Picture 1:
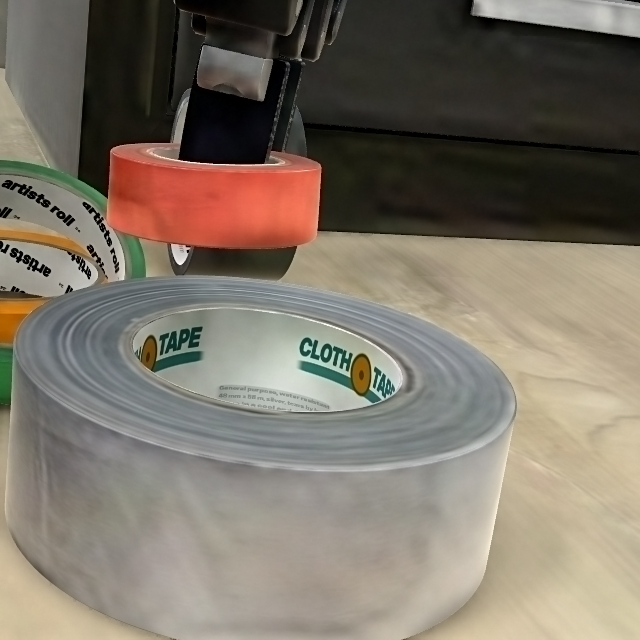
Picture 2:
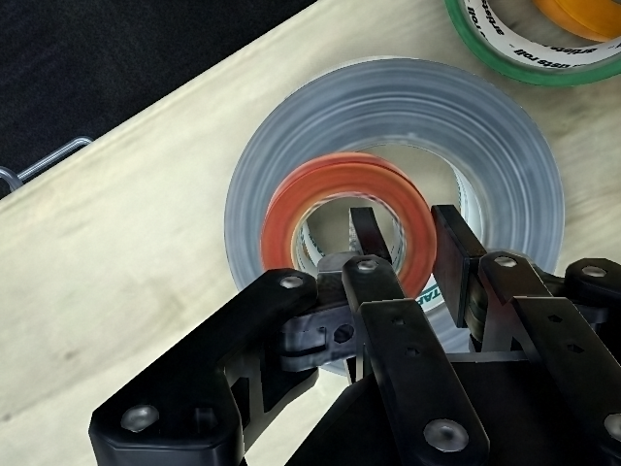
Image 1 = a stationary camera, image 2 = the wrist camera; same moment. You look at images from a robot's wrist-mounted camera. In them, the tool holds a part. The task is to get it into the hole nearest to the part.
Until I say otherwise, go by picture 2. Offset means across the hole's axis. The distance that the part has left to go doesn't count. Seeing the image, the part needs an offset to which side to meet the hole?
The right
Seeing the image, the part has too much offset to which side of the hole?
The left
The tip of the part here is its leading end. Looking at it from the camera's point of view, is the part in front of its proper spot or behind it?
front
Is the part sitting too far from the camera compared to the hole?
No
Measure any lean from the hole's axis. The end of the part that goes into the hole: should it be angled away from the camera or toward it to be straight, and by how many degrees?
Toward the camera, 3°
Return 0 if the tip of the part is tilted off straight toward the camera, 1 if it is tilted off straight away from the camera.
1
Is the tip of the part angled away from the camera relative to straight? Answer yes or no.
yes
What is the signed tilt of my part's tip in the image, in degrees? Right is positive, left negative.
-5°
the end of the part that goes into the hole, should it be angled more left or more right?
right
